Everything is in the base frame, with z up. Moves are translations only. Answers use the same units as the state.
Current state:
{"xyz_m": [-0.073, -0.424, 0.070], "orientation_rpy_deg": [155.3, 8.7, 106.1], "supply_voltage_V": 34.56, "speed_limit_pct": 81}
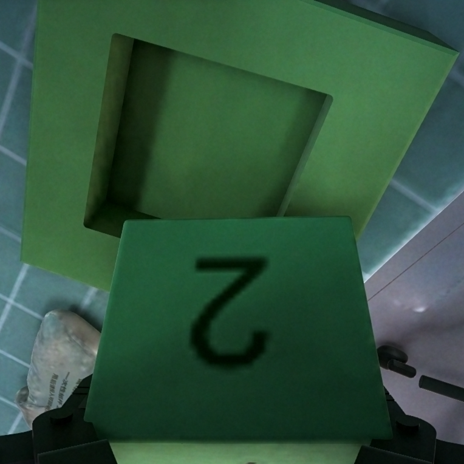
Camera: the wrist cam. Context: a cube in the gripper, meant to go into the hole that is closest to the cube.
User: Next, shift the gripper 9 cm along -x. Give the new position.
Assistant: [-0.163, -0.424, 0.070]
